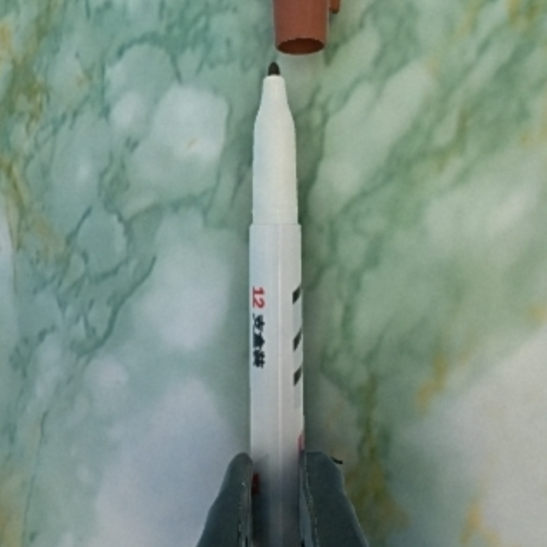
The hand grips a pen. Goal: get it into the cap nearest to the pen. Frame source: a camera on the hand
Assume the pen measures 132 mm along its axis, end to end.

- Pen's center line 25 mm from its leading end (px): (274, 186)

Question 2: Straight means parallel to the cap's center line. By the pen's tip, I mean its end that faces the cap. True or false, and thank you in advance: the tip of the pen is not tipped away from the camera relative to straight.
False

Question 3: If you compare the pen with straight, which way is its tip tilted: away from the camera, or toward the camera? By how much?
Away from the camera, 3 degrees
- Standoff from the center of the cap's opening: 3.1 mm
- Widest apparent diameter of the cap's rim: 47 px
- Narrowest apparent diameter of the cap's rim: 16 px
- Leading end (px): (273, 62)
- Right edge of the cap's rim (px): (324, 45)
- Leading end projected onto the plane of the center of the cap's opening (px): (273, 46)

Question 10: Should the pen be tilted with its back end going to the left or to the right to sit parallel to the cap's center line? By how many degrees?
0°

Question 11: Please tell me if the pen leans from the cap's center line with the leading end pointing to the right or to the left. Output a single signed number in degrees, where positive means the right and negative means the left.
0
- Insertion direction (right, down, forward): [-0.01, -1.00, -0.02]
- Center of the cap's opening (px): (300, 46)
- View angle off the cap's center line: 71°

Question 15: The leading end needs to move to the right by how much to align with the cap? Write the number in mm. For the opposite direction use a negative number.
5.4
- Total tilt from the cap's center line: 3°
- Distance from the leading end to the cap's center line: 5.5 mm
